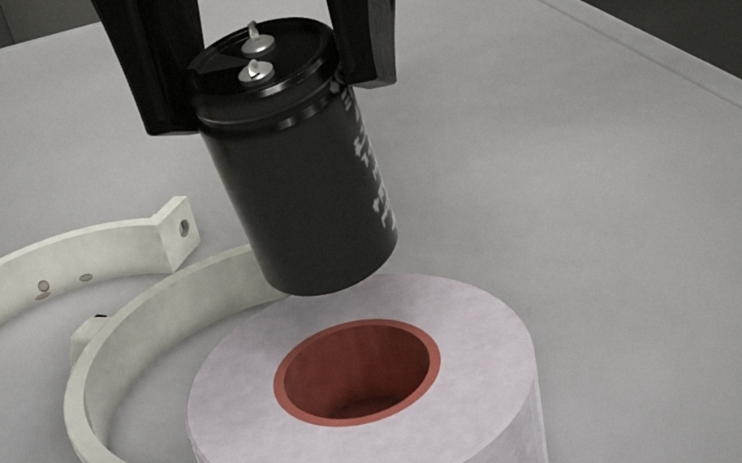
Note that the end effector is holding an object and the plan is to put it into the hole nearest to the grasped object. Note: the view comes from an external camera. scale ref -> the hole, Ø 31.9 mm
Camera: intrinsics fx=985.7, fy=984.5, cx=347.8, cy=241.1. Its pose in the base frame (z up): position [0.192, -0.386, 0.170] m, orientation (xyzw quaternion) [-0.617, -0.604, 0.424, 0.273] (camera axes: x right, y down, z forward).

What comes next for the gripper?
Swing the object's top 6° right and 7° farther from the camera, pivoting on its leading end. Shift the object 3.7 mm farther from the camera. Then push it straight in.
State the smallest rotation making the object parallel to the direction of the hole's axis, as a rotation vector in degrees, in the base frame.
[-4, -8, 0]
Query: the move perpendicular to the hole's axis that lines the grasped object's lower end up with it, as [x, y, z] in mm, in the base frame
[-3.5, -1.4, 0.0]
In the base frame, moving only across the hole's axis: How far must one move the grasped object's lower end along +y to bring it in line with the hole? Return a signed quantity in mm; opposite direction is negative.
-1.4
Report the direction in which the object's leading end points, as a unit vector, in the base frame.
[-0.14, 0.07, -0.99]
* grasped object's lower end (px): (330, 251)
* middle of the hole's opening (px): (356, 369)
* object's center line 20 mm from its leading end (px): (299, 170)
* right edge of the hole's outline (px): (428, 351)
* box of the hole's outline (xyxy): [283, 325, 429, 419]
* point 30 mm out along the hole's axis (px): (327, 251)
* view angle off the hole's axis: 53°
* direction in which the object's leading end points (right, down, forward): [0.28, 0.76, 0.59]
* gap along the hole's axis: 31.8 mm
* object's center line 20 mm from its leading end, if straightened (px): (309, 160)
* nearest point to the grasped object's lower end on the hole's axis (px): (325, 243)
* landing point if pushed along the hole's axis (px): (361, 378)
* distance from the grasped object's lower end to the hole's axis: 3.8 mm
